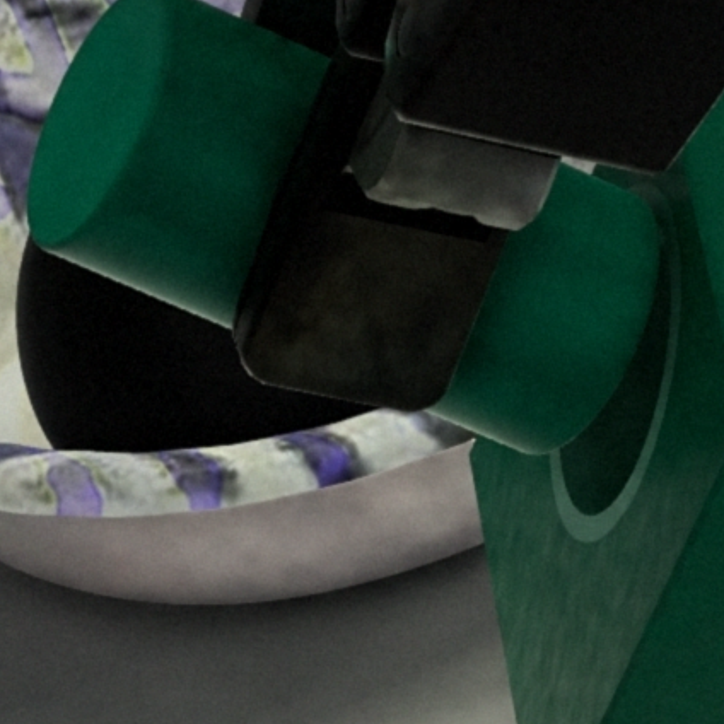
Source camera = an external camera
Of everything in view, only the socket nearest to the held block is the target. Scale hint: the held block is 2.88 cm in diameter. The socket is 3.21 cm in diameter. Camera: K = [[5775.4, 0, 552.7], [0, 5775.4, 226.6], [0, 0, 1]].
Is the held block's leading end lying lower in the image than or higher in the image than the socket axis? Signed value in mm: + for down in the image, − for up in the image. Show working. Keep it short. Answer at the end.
Leading end at (584, 325), socket at (613, 362)
Gap along the axis ≈ 4.3 mm
Pushed straight in, it lands at (623, 332)
Its miss has a component of 30.7 px up in the image
Scale that way ≈ 9.7 px/mm
Offset = 30.7 / 9.7 = 3.2 mm
So: -3.2
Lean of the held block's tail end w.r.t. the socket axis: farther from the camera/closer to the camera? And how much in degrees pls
7° closer
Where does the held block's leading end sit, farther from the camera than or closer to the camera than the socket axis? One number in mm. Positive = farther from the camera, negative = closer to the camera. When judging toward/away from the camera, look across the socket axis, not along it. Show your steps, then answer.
Leading end at (584, 325), socket at (613, 362)
Gap along the axis ≈ 4.3 mm
Pushed straight in, it lands at (623, 332)
Its miss has a component of 4.6 px closer to the camera
Scale that way ≈ 3.11 px/mm
Offset = 4.6 / 3.11 = 1.5 mm
So: -1.5
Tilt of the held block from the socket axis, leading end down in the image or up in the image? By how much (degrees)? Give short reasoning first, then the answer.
Leading end at (584, 325)
50 mm back along its center line: (163, 142)
If it were straight, that would be at (117, 241)
The difference has a component of 105.0 px up in the image
At about 10.03 px/mm, that's 105.0 / 10.03 = 10.5 mm
Its tail end leans asin(10.5 / 50) = 12° that way, so its leading end points down in the image
So: 12° down
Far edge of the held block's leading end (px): (528, 312)
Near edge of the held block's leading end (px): (643, 339)
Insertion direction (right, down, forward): [0.94, 0.17, 0.31]
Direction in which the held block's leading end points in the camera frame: [0.84, 0.37, 0.40]
